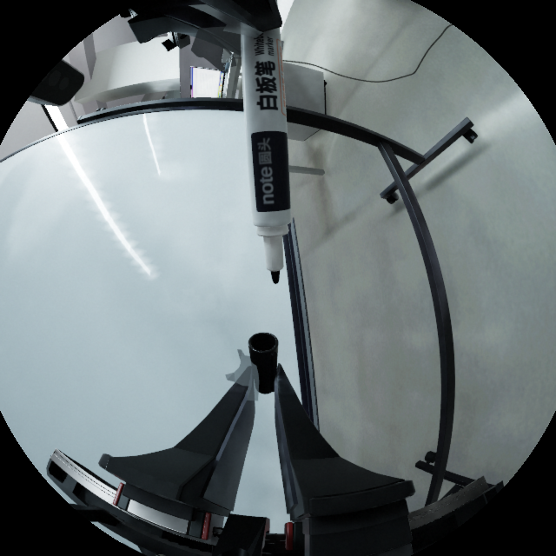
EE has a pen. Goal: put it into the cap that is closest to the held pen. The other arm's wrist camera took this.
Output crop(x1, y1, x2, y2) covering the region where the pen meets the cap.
crop(160, 200, 370, 410)
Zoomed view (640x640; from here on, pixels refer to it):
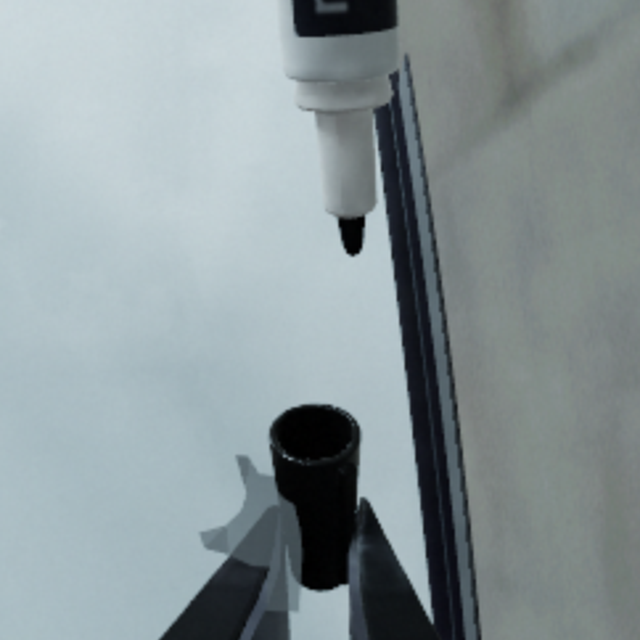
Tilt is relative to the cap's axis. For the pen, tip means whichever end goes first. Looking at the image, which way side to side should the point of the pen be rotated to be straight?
Left
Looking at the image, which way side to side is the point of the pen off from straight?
Right
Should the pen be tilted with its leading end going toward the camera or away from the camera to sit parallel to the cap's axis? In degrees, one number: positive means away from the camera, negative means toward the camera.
-1
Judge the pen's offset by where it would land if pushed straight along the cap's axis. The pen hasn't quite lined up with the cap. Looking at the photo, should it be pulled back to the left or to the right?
It should be pulled back to the left.
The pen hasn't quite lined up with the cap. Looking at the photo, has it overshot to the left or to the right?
It has overshot to the right.
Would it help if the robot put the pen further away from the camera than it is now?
No
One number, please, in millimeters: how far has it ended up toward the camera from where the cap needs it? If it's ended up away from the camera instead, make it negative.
-7 mm
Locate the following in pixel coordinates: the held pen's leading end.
(353, 255)
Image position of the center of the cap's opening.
(314, 431)
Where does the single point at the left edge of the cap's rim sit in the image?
(276, 431)
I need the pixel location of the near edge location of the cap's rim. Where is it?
(314, 458)
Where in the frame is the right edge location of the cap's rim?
(353, 431)
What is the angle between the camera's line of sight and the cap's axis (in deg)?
47 degrees
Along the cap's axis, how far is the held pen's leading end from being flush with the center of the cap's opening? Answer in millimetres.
27 mm
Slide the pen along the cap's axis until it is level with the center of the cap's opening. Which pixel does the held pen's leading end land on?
(351, 400)
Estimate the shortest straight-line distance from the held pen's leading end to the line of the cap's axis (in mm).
10 mm
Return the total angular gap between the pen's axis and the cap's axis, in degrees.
4 degrees
